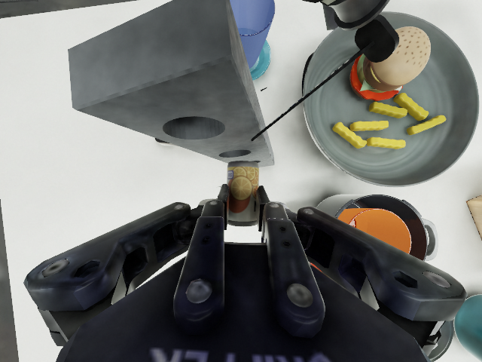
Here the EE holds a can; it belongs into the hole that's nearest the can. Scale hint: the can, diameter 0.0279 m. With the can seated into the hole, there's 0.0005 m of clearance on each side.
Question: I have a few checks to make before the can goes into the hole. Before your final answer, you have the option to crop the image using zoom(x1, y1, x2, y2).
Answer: zoom(190, 110, 300, 220)
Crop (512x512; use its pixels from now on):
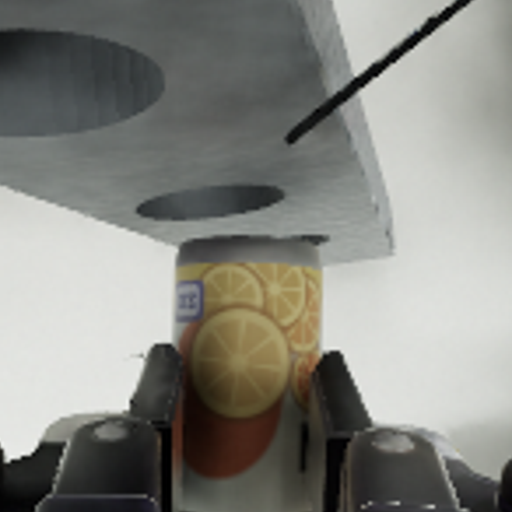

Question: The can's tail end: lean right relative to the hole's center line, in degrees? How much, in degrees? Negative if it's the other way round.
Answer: -8

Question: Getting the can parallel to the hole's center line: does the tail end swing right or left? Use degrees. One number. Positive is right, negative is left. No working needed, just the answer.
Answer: 8

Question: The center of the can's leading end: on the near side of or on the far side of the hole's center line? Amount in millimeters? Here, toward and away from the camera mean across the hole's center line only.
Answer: Can't tell exactly from this view: probably between 13.0 mm to the near side and 0.0 mm. A closer look or another angle would help.
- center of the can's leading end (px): [248, 247]
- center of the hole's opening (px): [210, 204]
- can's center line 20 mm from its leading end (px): [246, 355]
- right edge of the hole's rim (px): [286, 195]
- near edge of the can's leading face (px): [248, 234]
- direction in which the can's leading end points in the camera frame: [0.02, -1.00, 0.05]
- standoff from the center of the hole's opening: 9.5 mm
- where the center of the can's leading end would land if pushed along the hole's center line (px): [242, 196]
